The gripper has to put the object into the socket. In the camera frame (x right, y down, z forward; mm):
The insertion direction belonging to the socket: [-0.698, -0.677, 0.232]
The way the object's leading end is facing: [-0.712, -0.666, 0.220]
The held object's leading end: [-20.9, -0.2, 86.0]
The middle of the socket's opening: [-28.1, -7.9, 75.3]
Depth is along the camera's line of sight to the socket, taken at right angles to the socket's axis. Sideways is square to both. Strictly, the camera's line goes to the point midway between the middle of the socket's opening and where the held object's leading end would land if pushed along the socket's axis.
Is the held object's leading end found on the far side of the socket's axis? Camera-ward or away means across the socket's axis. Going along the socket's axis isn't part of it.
Yes
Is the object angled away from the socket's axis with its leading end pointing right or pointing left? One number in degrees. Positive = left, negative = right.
1
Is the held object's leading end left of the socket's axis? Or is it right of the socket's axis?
Right
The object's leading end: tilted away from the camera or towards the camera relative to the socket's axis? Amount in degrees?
0°
